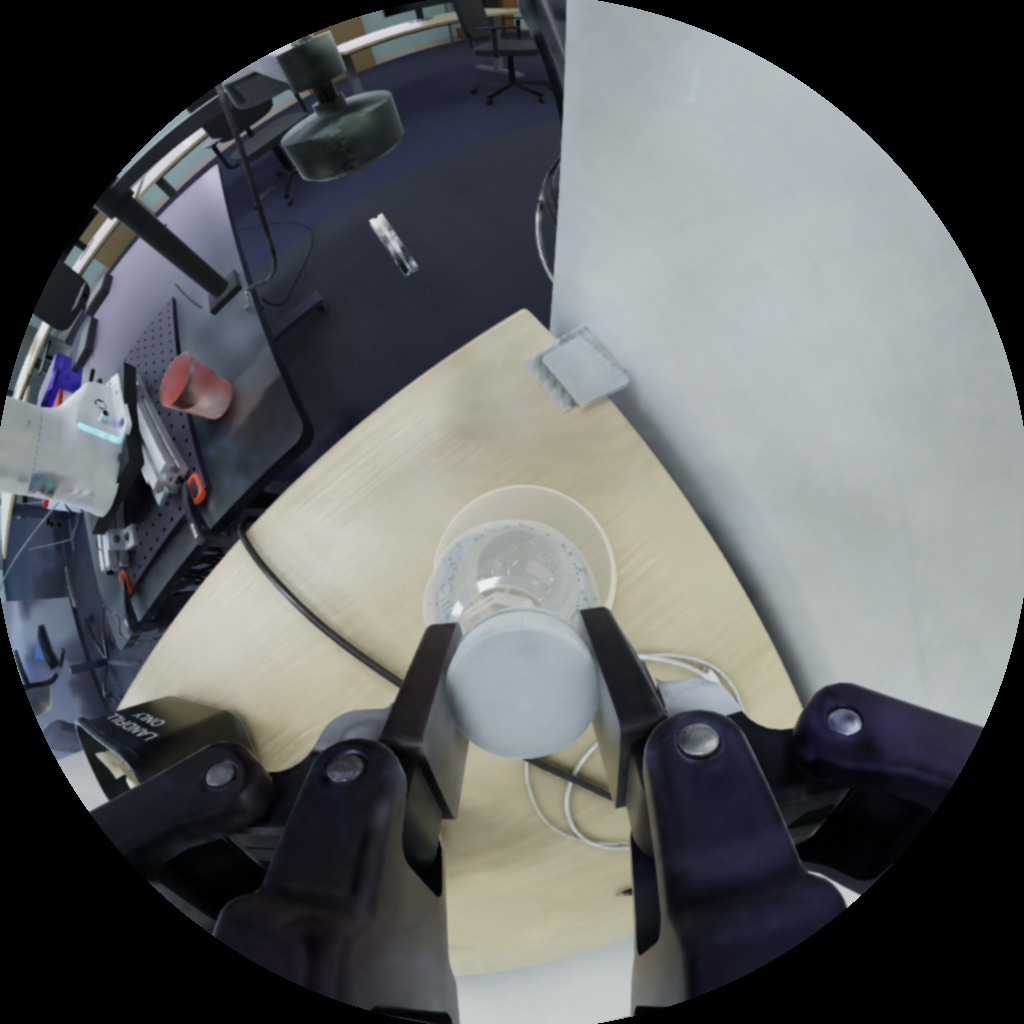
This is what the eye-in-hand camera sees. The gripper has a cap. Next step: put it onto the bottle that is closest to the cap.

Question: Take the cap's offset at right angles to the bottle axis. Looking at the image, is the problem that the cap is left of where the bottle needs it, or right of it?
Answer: It's right of it.
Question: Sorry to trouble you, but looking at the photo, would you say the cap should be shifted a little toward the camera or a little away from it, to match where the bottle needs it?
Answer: toward
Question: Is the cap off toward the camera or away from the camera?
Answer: away from the camera
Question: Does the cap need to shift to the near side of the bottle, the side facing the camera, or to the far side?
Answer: near
